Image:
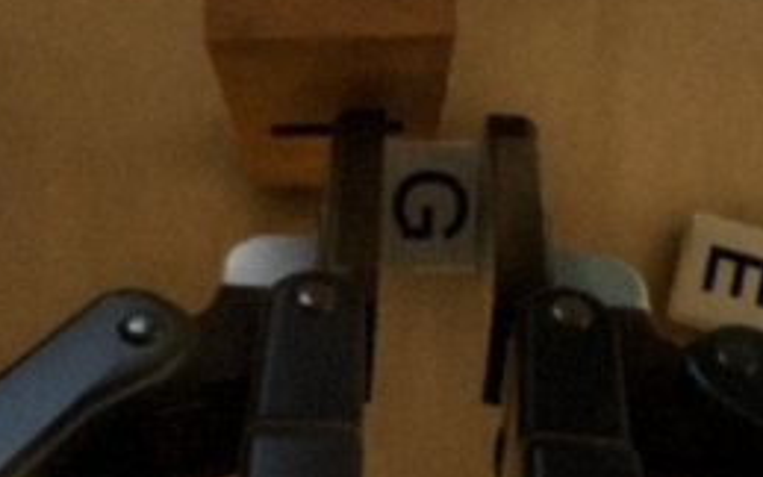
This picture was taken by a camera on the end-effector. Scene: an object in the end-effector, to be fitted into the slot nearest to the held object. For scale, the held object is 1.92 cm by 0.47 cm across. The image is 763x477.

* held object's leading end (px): [429, 141]
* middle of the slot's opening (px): [336, 129]
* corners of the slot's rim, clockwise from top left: [267, 124], [405, 121], [404, 133], [270, 137]
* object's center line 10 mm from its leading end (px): [427, 207]
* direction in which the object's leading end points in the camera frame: [0.03, -0.99, 0.10]
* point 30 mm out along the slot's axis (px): [340, 325]
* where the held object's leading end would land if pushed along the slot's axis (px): [428, 122]
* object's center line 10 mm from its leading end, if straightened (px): [432, 205]

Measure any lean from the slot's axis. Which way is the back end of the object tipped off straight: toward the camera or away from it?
The back end is tipped away from the camera.

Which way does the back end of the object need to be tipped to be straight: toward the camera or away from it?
The back end needs to be tipped toward the camera.

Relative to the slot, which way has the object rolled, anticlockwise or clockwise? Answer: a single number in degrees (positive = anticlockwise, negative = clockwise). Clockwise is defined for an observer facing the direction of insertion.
-9

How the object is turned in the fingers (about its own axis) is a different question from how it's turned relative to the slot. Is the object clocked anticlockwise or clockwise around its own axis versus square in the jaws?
clockwise

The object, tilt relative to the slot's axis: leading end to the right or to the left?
right

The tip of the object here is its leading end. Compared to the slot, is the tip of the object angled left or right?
Right.
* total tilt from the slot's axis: 15 degrees
